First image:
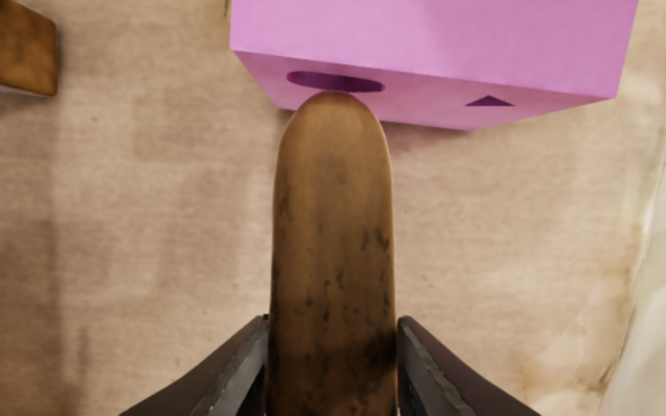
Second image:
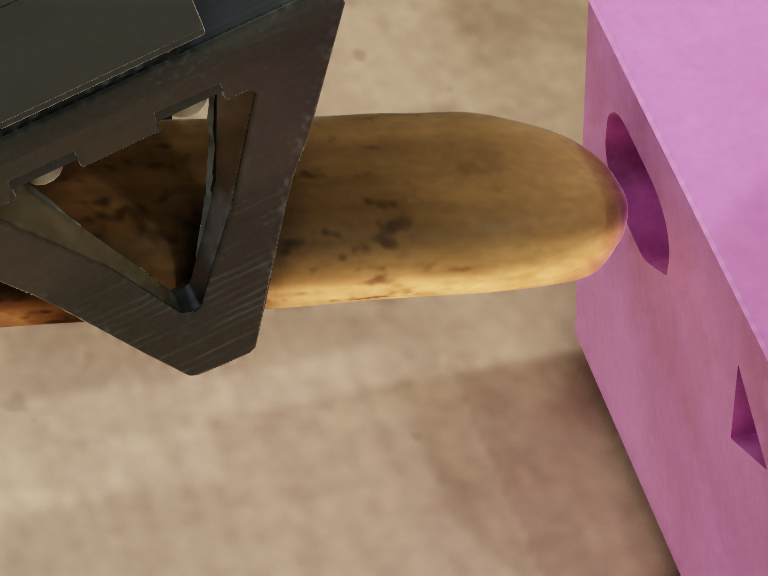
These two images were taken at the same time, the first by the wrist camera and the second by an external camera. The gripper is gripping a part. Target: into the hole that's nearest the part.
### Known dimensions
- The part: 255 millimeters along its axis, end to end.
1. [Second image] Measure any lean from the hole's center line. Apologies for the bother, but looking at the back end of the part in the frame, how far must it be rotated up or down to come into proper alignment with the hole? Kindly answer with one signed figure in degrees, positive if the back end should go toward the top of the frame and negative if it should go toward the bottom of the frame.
-7°
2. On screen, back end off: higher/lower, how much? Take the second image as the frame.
Higher, 7°
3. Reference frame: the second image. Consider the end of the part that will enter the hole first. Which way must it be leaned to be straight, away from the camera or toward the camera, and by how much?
Toward the camera, 14°
